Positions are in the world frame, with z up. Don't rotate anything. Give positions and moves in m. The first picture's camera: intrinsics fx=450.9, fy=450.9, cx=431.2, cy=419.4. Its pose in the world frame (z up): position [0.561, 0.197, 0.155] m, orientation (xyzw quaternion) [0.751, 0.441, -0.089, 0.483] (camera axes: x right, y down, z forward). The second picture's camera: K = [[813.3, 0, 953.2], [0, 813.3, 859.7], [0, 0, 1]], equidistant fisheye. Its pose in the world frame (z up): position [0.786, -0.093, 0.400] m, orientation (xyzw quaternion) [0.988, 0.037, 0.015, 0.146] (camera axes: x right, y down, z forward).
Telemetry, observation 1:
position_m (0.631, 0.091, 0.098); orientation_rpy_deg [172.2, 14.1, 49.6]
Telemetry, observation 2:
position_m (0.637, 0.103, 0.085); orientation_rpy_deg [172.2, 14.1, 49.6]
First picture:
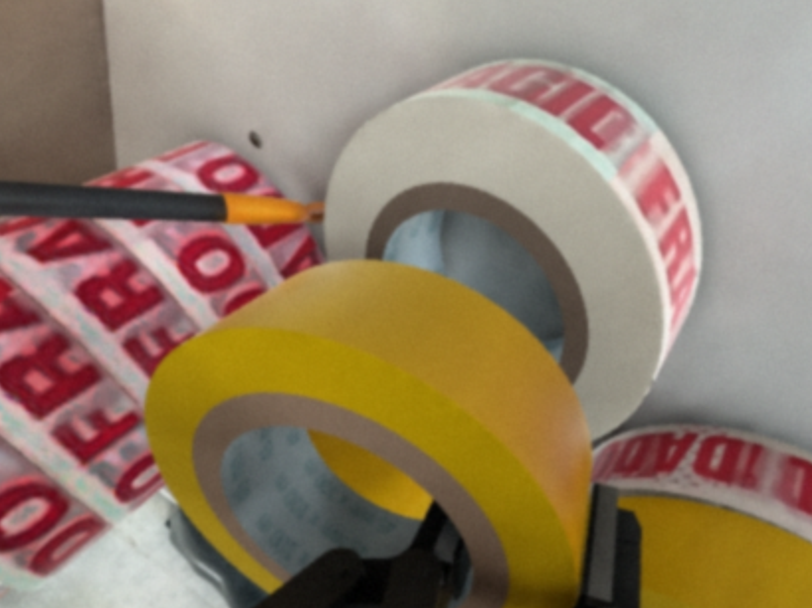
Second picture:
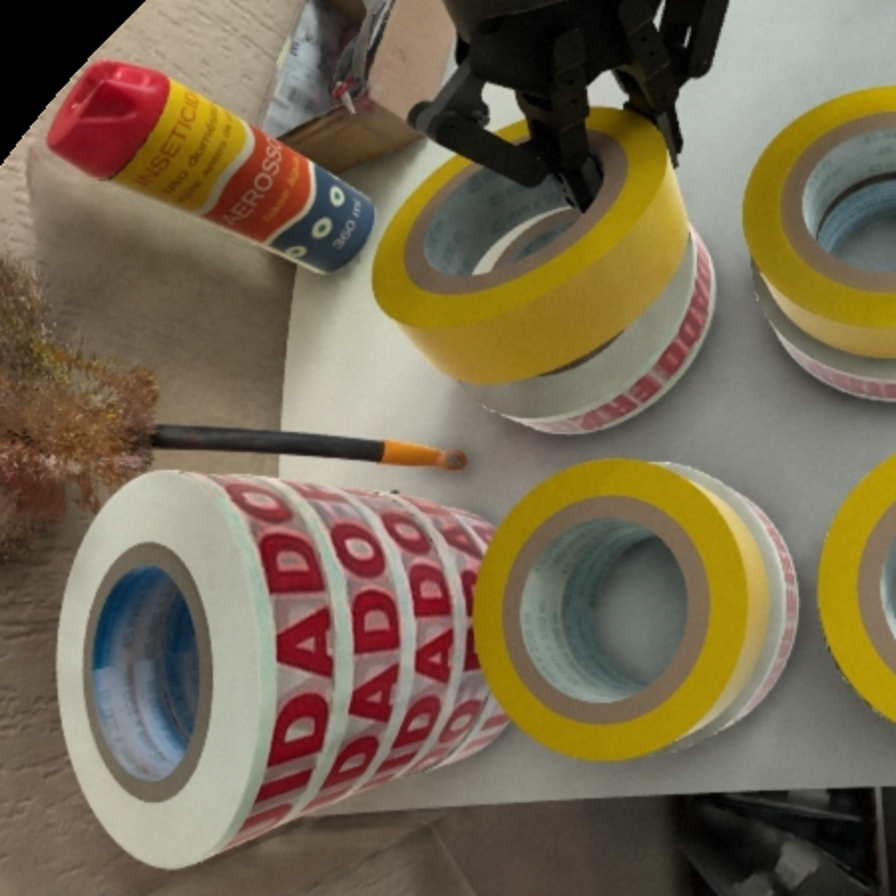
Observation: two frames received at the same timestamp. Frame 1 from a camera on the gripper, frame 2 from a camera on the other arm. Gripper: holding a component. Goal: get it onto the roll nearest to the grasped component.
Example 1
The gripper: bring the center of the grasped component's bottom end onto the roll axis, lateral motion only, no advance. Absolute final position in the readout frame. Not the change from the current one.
(0.619, 0.113, 0.085)

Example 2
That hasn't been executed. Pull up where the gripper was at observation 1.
(0.631, 0.091, 0.098)

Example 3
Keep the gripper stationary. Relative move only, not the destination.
(0.000, 0.000, 0.000)

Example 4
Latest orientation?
[172.2, 14.1, 49.6]
